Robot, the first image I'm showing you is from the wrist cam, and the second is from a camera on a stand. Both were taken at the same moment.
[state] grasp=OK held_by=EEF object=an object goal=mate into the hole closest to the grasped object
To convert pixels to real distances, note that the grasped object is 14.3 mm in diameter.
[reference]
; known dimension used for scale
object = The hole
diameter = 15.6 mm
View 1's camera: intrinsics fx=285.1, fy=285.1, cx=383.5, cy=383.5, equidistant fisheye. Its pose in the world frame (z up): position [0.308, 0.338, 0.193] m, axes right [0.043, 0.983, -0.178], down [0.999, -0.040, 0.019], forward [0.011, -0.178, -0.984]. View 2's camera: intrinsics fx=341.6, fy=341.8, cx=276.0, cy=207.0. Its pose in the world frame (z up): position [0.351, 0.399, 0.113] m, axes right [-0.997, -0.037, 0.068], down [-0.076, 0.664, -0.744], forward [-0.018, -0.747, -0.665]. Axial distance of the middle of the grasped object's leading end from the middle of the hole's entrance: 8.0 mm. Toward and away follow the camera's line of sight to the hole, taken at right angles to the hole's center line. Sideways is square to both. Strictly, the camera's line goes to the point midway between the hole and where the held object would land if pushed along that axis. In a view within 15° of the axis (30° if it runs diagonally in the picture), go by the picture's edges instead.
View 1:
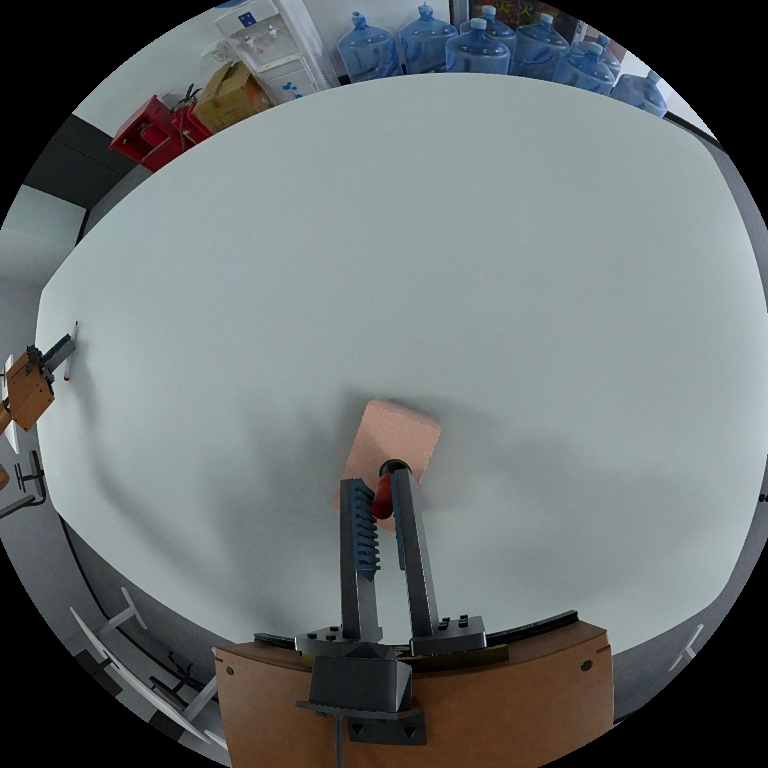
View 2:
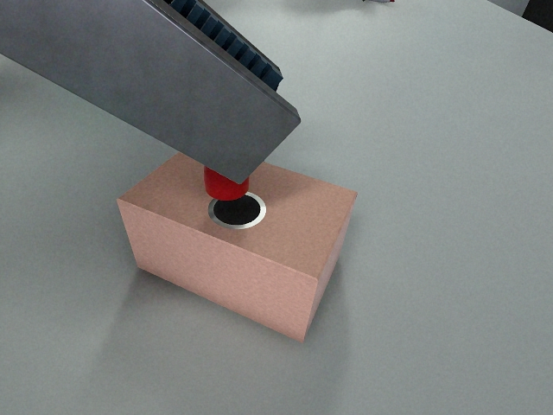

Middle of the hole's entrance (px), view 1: [395, 474]
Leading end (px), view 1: [391, 484]
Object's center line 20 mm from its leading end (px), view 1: [385, 499]
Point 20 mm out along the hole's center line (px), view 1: [389, 487]
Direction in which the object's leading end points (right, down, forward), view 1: [0.16, -0.03, 0.99]
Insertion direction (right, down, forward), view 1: [0.18, -0.02, 0.98]
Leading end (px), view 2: [227, 186]
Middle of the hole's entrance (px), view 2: [237, 208]
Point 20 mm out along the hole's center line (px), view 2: [236, 158]
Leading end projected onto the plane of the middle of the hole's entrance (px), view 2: [227, 205]
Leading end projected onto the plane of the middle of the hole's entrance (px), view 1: [393, 479]
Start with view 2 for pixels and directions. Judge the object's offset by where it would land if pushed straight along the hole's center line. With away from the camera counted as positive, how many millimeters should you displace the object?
-1.9 mm
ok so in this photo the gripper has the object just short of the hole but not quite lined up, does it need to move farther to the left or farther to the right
farther to the right
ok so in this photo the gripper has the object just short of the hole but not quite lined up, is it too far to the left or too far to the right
too far to the left
